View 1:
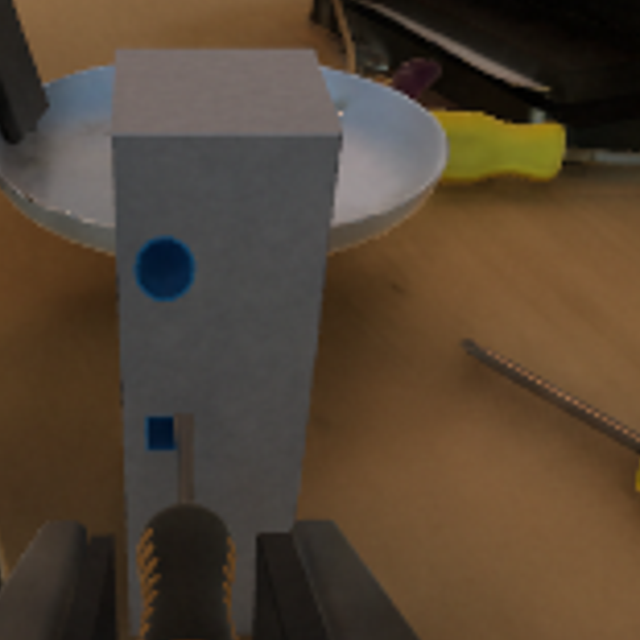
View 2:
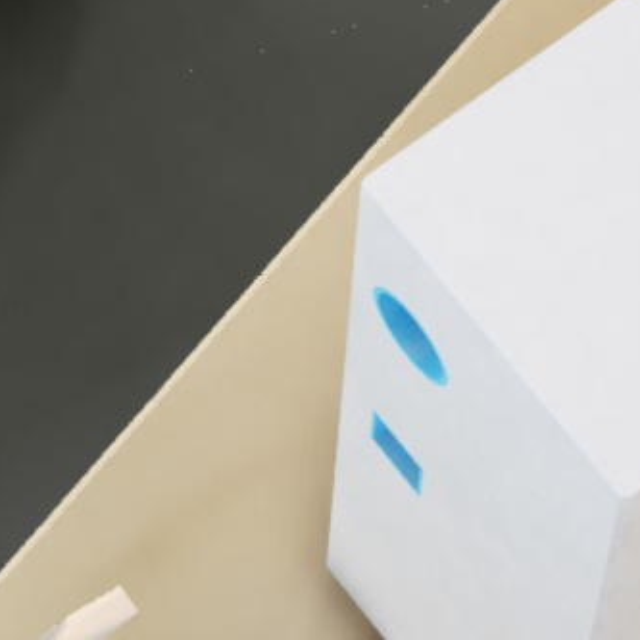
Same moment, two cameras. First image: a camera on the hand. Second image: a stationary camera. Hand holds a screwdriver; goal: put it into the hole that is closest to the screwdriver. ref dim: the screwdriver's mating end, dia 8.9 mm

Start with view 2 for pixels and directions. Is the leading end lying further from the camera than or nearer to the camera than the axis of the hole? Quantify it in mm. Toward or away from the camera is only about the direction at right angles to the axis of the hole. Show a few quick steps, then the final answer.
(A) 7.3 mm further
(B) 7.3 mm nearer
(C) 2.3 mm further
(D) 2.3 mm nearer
View 2: leading end at (128, 600), hole at (410, 336)
View 1: leading end at (184, 415), hole at (165, 269)
Let g be the gap along the axis, d the offset away from view 2's camera, and s the offset downward in view 2
s ≈ 4.6 mm
In view 2 it looks 34.8 mm out along the axis: 0.97 g + 0.25 d = 34.8
In view 1 it looks 20.9 mm out along the axis: 0.39 g + 0.88 d + 0.27 s = 20.9
Solving: g = 34.0 mm, d = 7.3 mm
Answer: A
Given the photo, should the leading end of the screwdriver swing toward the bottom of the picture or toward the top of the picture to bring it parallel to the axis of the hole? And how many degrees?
3° up
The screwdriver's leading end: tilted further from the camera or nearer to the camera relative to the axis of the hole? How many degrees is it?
7° further
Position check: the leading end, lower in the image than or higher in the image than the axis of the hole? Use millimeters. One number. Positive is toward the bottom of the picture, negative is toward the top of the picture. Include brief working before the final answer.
Leading end at (128, 600), hole at (410, 336)
Gap along the axis ≈ 34.1 mm
Pushed straight in, it lands at (423, 388)
Its miss has a component of 50.0 px toward the bottom of the picture
Scale that way ≈ 10.92 px/mm
Offset = 50.0 / 10.92 = 4.6 mm
Answer: 4.6
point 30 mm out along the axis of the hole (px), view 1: (168, 354)
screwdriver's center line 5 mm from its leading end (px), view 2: (84, 628)
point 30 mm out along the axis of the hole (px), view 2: (148, 524)
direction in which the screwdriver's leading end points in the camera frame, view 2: [0.80, -0.48, 0.35]
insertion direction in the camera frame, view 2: [0.80, -0.55, 0.24]
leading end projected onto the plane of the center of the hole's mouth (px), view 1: (178, 315)
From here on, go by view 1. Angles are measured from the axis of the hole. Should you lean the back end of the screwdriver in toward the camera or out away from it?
away
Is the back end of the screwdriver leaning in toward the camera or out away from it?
toward
